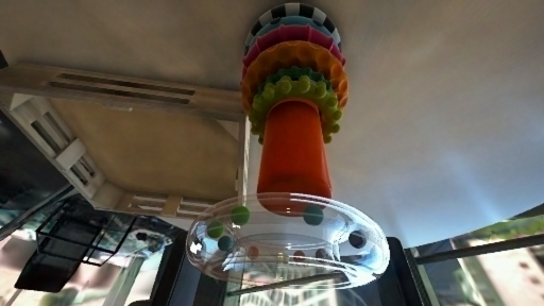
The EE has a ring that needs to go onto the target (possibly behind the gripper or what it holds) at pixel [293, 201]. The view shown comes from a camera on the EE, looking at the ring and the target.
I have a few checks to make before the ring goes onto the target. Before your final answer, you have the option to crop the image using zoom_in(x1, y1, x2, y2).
zoom_in(130, 76, 360, 306)
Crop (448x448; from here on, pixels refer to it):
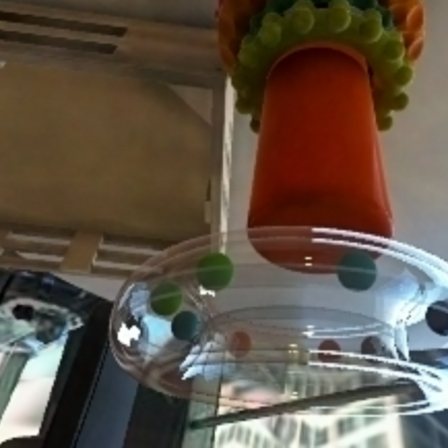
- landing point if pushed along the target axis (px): (302, 242)
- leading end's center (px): (301, 293)
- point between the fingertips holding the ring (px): (302, 276)

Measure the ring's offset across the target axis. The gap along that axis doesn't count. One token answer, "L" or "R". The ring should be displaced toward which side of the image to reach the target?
R

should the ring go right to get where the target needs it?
yes

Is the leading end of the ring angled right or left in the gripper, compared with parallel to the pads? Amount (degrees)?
0 deg
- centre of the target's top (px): (319, 243)
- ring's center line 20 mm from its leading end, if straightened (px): (299, 384)
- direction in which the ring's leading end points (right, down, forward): [0.06, -0.78, 0.62]

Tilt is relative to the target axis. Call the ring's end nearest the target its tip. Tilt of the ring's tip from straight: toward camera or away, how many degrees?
Toward, 6°

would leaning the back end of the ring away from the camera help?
no
